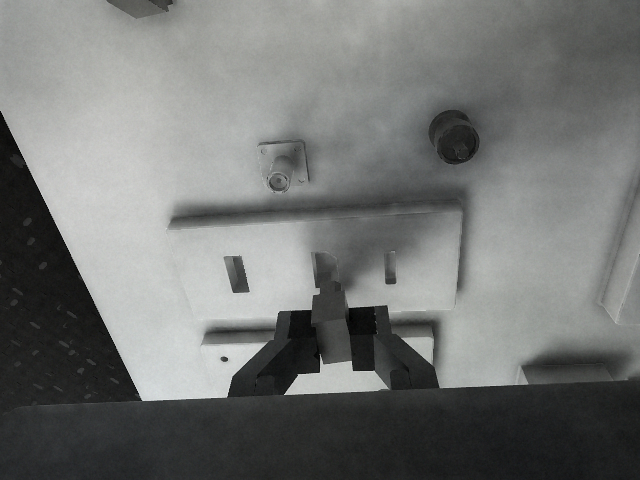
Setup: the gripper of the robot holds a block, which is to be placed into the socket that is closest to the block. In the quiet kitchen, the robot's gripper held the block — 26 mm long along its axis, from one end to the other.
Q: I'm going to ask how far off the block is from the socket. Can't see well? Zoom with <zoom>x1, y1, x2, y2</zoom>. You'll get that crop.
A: <zoom>260, 230, 400, 370</zoom>
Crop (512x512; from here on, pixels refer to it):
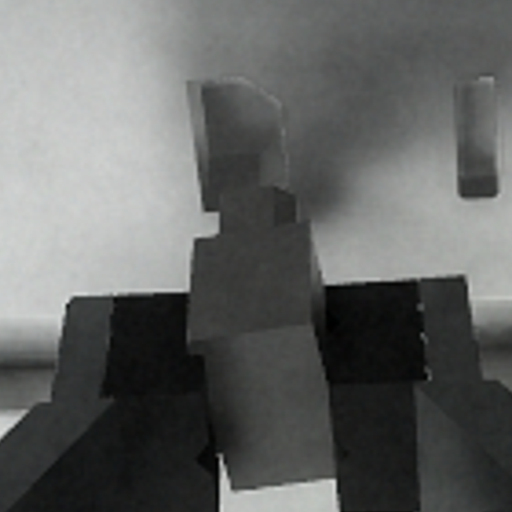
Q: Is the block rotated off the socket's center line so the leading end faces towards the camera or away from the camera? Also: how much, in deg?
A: away, 1°
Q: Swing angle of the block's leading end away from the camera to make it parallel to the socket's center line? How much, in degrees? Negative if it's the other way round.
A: -1
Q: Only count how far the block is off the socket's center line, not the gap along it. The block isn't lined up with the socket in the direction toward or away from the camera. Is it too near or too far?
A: Too far
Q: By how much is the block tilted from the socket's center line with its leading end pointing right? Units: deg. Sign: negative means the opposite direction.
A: -1
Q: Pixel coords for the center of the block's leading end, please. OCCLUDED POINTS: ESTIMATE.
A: (270, 245)
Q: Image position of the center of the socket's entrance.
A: (238, 147)
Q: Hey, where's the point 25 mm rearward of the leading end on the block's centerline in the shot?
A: (270, 405)
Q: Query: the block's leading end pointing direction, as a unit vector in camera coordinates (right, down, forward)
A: [0.03, -0.53, 0.85]
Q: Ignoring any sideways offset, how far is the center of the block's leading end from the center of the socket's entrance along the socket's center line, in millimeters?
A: 6.7 mm
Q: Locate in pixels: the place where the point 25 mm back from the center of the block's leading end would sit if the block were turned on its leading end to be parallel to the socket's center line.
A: (264, 408)
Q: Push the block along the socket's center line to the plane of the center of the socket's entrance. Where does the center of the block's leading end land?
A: (272, 207)
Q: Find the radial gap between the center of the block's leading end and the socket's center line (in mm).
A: 9.4 mm
